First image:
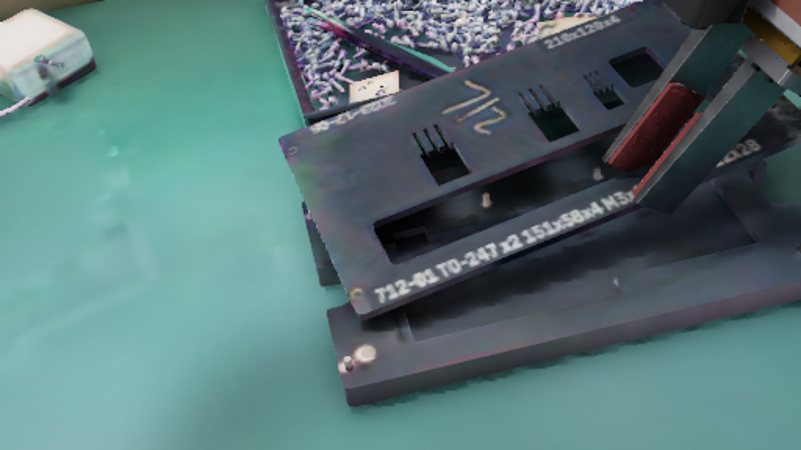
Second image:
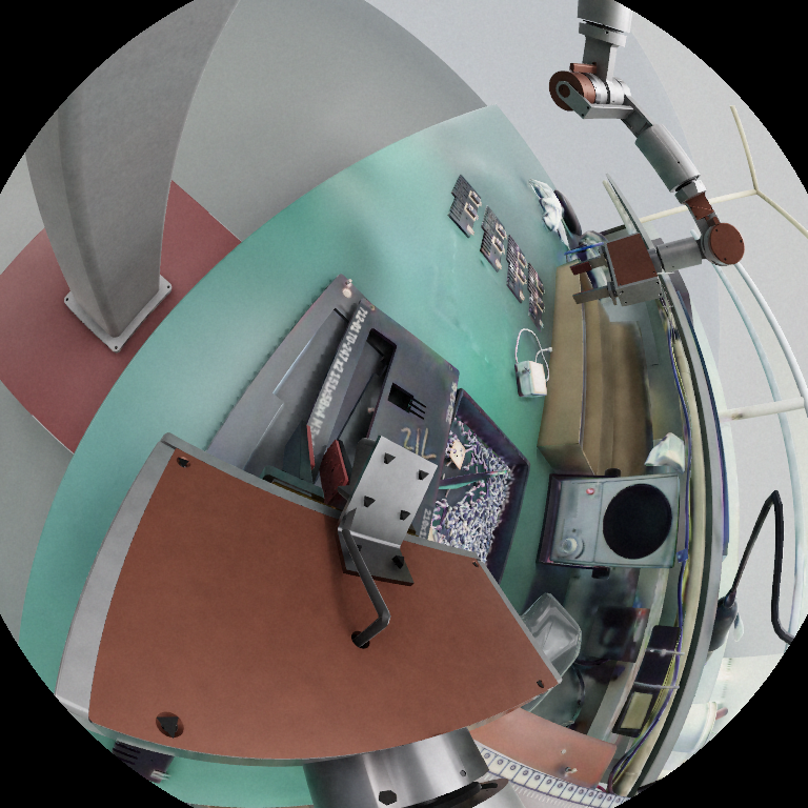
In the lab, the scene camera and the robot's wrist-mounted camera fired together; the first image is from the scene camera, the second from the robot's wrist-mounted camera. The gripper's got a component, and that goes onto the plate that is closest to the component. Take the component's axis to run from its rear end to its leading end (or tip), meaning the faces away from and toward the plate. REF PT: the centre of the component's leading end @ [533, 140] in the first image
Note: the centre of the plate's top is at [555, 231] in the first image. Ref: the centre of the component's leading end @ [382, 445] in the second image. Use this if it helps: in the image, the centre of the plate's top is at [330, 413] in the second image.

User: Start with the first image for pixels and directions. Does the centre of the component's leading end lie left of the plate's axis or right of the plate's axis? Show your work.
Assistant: Leading end at [533, 140], plate at [555, 231]
Gap along the axis ≈ 21.4 mm
Pushed straight on, it lands at [534, 176]
Its miss has a component of 20.0 px left
Scale that way ≈ 2.21 px/mm
Offset = 20.0 / 2.21 = 9.0 mm
Final answer: left

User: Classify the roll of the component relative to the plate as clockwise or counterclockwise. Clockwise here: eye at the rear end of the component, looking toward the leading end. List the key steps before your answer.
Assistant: Across its leading end, its midline runs from [315, 225] to [738, 59]
Matched to the plate, that would run from [308, 204] to [754, 77]
So it's rolled about 8° counterclockwise
Final answer: counterclockwise

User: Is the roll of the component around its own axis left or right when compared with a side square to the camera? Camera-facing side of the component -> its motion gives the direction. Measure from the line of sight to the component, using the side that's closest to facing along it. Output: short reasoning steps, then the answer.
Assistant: Across its leading end, its midline runs from [315, 225] to [738, 59]
Square to the camera, that would run from [306, 163] to [775, 114]
So it's rolled about 22° right
Final answer: right

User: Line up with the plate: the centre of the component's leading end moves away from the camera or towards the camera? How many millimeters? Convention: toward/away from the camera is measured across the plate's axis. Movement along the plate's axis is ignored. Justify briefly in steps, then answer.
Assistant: The first image: leading end at [533, 140], plate at [555, 231]
The second image: leading end at [382, 445], plate at [330, 413]
Let g be the gap along the axis, d the offset away from the first image's camera, and s the offset to the right in the first image
s ≈ -9.0 mm
In the first image it looks 42.1 mm out along the axis: 0.75 g + 0.67 d + 0.01 s = 42.1
In the second image it looks 31.3 mm across the axis (down is positive): 0.9 d + 0.44 s = 31.3
Solving: g = 21.3 mm, d = 39.2 mm
Final answer: towards, 39.2 mm

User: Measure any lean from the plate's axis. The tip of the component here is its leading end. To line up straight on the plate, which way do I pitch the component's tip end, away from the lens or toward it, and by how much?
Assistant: Toward the lens, 6°

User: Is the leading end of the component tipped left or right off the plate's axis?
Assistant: right

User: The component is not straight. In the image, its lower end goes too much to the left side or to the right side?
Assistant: right
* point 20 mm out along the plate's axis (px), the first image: [555, 197]
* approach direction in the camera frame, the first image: [0.11, 0.75, 0.65]
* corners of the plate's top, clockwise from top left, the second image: [340, 272], [428, 362], [330, 574], [180, 497]
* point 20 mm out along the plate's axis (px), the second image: [343, 410]
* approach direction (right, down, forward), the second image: [-0.67, 0.13, 0.73]
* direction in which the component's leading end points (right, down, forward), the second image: [-0.63, 0.24, 0.74]
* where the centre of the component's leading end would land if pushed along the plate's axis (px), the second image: [366, 446]

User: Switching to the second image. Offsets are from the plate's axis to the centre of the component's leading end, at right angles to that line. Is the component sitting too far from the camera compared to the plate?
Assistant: Yes

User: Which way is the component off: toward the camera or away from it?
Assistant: Away from the camera, 29.0 mm.
